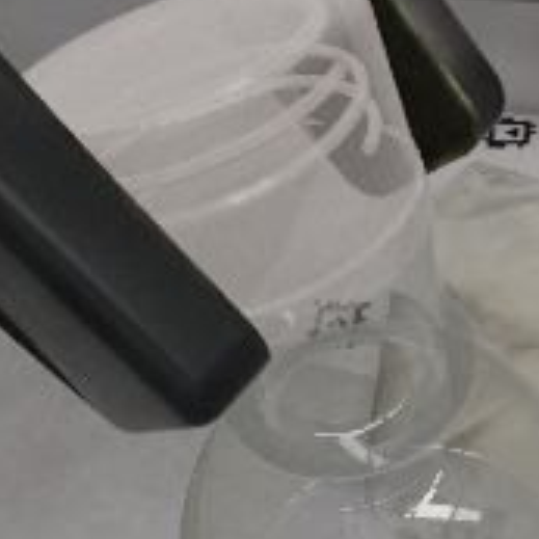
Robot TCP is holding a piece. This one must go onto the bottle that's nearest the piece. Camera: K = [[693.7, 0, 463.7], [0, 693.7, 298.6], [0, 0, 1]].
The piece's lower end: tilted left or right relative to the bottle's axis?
right
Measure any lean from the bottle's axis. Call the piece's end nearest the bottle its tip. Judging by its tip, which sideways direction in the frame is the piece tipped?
Right
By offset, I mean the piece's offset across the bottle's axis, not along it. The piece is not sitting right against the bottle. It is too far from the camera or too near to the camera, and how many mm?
Too near to the camera, by 1.1 mm.
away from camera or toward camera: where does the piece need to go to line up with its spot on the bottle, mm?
away from camera, 1.1 mm
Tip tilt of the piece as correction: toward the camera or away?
As correction, the tip should be tilted 7.2° away from the camera.
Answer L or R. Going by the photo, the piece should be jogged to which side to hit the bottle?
R
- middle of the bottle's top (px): (346, 349)
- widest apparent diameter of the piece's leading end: 335 px
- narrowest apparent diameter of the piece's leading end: 173 px
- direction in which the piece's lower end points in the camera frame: [0.22, 0.72, 0.66]
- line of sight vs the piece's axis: 59.3 degrees
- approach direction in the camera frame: [0.05, 0.69, 0.72]
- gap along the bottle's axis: 19.9 mm
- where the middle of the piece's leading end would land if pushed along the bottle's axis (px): (317, 366)
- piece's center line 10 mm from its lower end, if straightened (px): (247, 148)
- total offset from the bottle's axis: 3.8 mm
